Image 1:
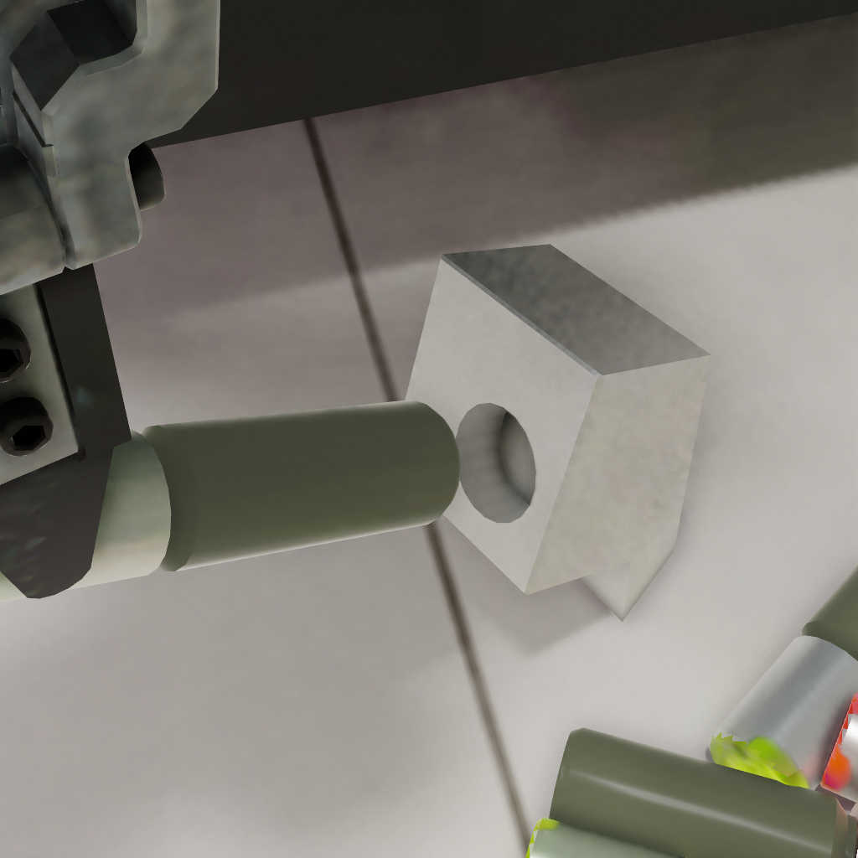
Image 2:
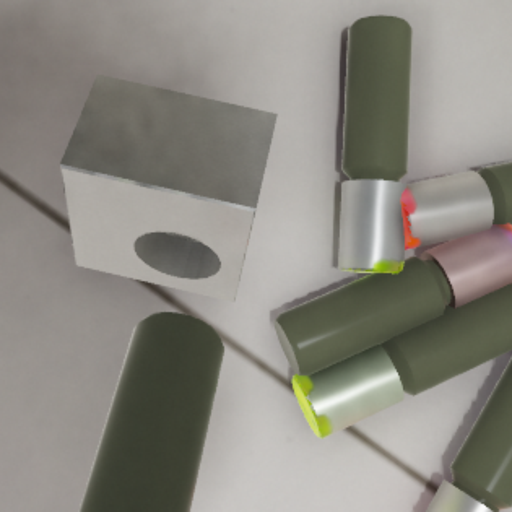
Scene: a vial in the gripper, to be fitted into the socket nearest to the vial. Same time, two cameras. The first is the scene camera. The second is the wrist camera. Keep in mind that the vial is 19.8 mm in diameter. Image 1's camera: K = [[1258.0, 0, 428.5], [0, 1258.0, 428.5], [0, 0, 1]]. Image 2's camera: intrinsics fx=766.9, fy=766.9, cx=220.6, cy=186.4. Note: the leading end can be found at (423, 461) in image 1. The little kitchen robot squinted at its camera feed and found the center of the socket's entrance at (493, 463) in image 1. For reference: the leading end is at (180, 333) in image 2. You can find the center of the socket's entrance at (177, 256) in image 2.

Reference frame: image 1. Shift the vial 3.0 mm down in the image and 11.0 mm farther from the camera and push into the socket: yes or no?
No. Tilt the vial's rear end 3.3 deg down in the image and 3.7 deg farther from the camera, pivoting on its leading end. Then make that move, and guide it straight in.
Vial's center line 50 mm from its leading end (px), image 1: (139, 501)
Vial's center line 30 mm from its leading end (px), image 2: (145, 472)
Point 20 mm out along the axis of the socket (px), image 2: (155, 331)
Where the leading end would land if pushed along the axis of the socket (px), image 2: (204, 242)
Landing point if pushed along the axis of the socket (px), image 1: (530, 437)
